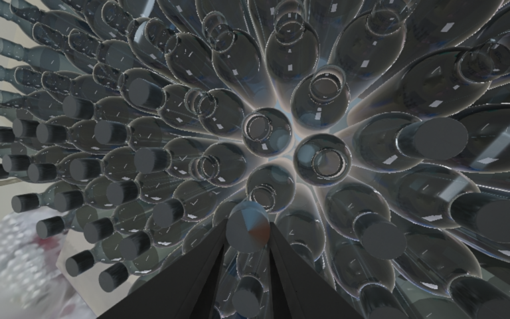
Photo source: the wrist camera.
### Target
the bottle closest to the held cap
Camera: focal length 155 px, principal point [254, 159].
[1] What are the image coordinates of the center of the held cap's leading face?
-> [248, 220]
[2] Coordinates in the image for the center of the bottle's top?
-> [259, 203]
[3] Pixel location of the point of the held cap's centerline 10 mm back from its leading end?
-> [248, 226]
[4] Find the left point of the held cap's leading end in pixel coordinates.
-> [229, 219]
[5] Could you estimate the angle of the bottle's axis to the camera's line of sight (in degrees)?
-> 23
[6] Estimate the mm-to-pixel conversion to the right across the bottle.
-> 1.1
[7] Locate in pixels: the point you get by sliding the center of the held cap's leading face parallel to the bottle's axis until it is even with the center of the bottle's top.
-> [258, 205]
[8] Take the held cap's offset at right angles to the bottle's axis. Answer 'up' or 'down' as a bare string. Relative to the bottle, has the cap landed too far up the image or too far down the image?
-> down
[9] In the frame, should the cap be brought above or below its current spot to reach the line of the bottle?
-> Above
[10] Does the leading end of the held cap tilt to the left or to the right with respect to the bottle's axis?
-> Left
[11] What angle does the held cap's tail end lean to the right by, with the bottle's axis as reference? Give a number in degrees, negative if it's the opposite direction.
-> 16
